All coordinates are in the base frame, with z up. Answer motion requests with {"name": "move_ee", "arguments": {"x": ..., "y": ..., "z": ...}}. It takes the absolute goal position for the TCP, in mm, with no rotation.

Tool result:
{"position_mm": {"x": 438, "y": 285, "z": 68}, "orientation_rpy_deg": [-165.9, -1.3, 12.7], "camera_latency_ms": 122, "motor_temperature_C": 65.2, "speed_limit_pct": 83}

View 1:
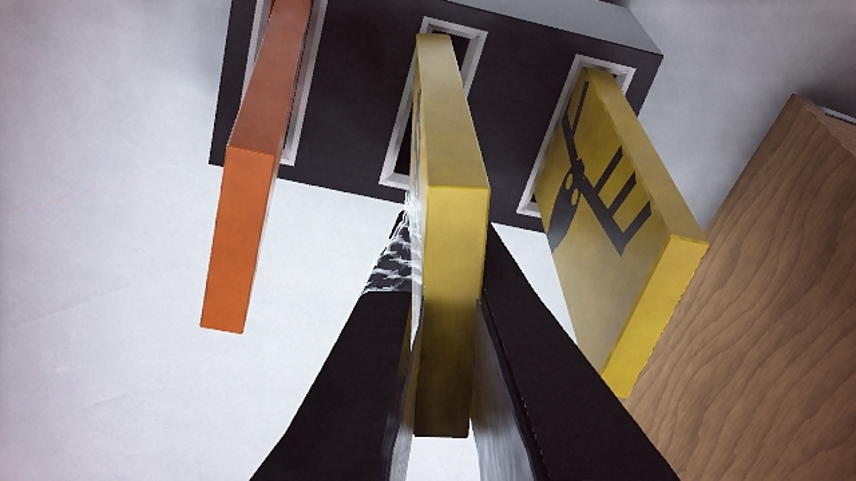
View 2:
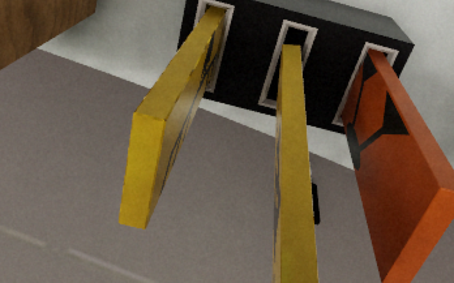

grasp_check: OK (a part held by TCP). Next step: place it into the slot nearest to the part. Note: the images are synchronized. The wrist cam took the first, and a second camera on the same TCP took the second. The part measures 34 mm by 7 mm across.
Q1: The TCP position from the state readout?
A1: {"x": 438, "y": 285, "z": 68}
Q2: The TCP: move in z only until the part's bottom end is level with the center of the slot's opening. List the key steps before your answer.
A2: Now at {"x": 438, "y": 285, "z": 68}
Move by {"x": 0, "y": 0, "z": -5}
x: 438 + 0 = 438
y: 285 + 0 = 285
z: 68 - 5 = 63
Answer: {"name": "move_ee", "arguments": {"x": 438, "y": 285, "z": 63}}
